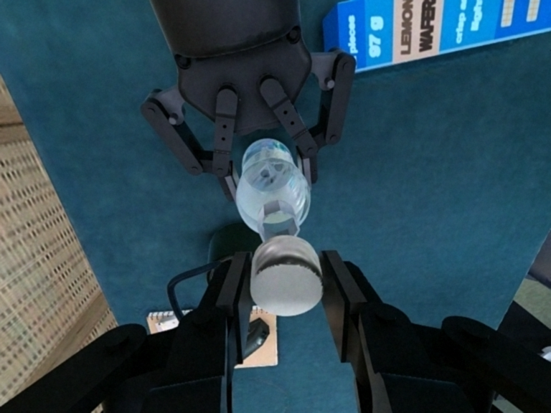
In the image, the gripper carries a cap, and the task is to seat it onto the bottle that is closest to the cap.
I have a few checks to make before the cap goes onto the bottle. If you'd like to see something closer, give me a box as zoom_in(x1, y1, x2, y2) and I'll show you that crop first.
zoom_in(200, 140, 360, 300)
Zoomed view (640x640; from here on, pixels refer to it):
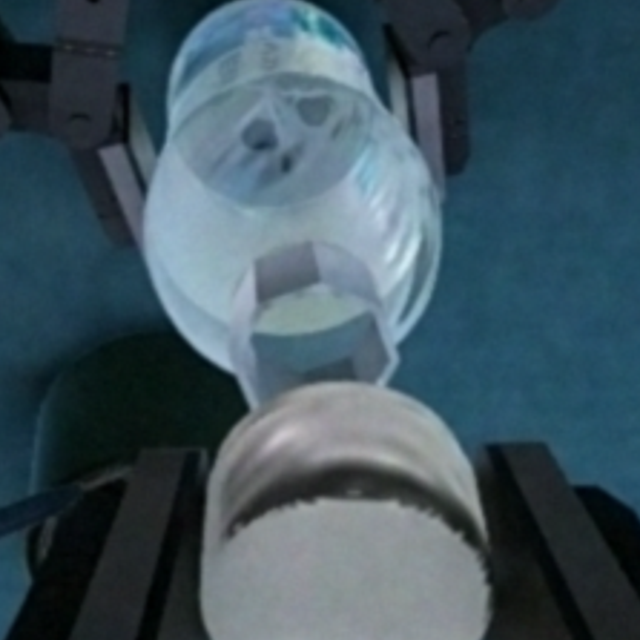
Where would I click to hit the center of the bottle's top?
[315, 360]
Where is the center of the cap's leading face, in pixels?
[339, 485]
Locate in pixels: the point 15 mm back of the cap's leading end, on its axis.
[346, 580]
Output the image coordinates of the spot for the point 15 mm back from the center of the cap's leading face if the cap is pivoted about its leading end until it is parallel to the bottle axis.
[354, 577]
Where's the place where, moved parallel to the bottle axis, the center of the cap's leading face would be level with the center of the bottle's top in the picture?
[315, 350]
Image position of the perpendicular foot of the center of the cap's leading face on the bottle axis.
[338, 496]
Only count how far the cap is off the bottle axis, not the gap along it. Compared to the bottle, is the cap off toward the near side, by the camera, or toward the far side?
Toward the near side, 1.6 mm.
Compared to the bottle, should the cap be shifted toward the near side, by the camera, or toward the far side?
Toward the far side, 1.6 mm.
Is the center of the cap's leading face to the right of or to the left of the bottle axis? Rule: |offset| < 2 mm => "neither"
neither
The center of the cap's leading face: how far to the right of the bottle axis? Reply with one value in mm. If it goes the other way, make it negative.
0.3
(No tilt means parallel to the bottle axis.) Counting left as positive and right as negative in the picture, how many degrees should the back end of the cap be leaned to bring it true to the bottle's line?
-4°
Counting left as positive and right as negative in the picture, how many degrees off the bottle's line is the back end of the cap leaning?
4°
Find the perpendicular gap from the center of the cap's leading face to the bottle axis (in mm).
1.6 mm
